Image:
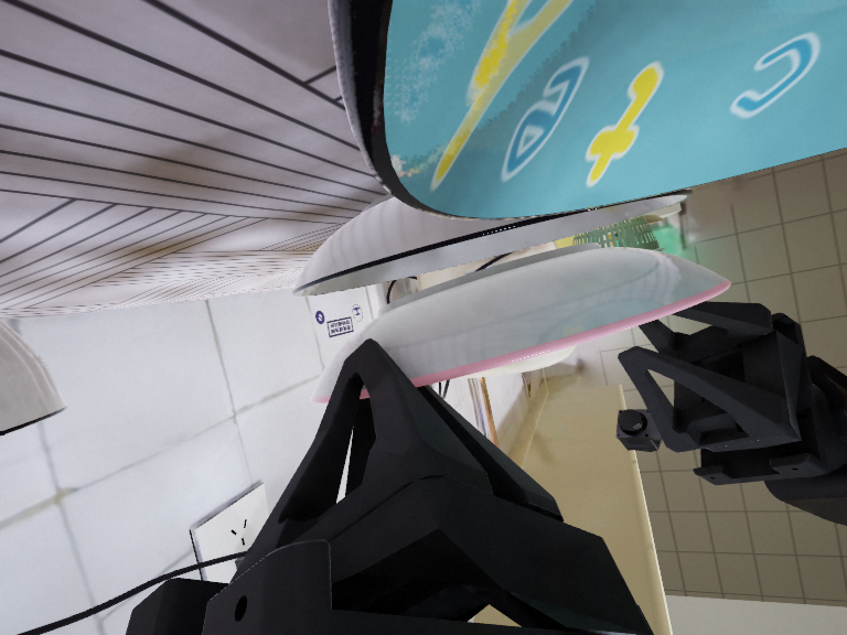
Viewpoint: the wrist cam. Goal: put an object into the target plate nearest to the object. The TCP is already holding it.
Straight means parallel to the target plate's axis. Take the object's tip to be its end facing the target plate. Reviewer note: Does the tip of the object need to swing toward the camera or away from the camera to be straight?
The tip needs to swing 6° toward the camera.

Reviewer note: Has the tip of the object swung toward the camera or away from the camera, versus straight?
The tip has swung 6° away from the camera.

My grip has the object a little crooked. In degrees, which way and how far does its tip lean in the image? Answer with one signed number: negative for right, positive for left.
4°

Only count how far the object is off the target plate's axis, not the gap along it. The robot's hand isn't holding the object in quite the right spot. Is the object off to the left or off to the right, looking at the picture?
It's off to the left.

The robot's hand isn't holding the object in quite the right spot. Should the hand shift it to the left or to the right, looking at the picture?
It should shift it to the right.
